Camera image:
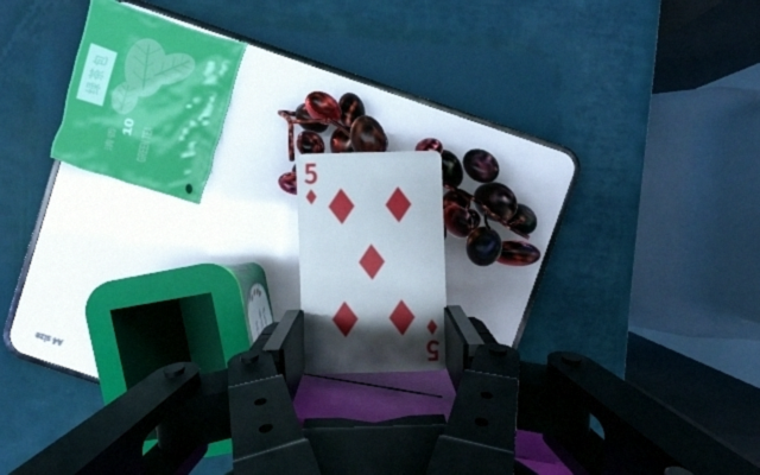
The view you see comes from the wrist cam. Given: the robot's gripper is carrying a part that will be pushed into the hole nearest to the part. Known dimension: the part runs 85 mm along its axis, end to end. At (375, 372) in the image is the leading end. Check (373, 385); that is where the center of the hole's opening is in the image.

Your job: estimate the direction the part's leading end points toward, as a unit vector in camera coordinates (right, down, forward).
[0.03, 1.00, 0.00]
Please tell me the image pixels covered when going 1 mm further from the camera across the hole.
1.1
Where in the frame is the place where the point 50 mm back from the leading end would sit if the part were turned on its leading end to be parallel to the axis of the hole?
(397, 245)
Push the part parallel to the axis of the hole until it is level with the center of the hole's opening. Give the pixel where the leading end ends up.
(372, 392)
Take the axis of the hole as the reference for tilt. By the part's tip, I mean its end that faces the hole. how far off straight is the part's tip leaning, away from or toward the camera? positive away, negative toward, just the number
-2.2°
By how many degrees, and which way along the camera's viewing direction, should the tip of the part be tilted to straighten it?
2.2° away from the camera
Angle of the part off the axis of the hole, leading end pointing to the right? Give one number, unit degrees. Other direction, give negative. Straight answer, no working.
+11.6
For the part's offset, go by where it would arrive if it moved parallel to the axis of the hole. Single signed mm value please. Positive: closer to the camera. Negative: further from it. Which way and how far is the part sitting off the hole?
6.8
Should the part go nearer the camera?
No
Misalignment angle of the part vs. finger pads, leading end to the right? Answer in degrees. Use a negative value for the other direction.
+0.5
